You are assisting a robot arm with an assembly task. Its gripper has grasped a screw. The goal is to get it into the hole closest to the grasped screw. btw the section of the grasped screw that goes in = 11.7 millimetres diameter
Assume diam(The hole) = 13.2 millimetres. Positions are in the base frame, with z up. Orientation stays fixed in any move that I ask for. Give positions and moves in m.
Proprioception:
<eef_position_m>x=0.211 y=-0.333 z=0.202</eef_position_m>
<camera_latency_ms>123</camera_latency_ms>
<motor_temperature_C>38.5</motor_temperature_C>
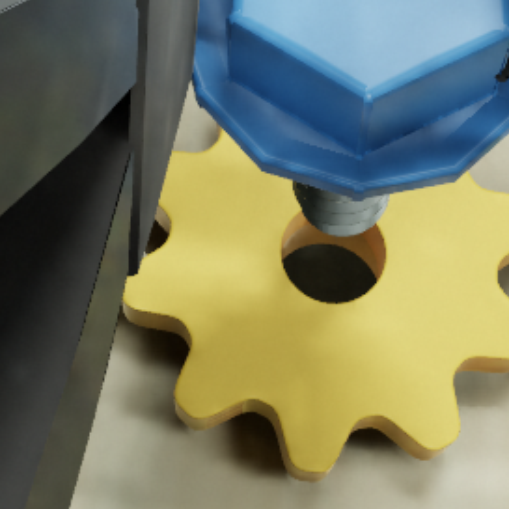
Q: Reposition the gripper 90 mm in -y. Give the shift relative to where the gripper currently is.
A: x=0.000 y=-0.090 z=0.000
